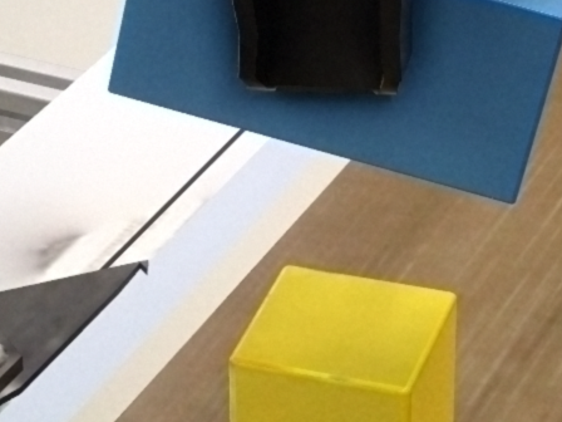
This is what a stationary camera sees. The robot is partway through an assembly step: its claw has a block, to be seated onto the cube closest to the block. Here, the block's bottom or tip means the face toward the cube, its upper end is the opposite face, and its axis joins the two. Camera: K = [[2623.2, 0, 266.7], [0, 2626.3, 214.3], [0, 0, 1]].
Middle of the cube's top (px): (345, 324)
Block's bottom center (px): (327, 107)
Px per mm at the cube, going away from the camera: 3.6
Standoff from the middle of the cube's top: 3.92 cm
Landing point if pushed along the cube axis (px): (327, 326)

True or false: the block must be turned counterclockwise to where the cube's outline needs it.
False

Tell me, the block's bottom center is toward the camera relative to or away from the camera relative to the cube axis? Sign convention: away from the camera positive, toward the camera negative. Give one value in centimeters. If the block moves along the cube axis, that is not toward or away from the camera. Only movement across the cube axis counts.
-0.05

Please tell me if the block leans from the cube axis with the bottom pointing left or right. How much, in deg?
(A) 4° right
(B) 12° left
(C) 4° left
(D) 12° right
B

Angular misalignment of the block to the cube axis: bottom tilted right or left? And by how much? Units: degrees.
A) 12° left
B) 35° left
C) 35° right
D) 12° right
A

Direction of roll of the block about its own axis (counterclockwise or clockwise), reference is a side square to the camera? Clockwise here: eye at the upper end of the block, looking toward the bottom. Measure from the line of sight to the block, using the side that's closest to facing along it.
Clockwise

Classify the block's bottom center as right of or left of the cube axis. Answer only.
Left

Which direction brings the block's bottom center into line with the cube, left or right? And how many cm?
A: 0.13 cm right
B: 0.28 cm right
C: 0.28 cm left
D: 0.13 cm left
B

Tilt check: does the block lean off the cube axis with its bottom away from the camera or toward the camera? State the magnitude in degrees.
3° toward
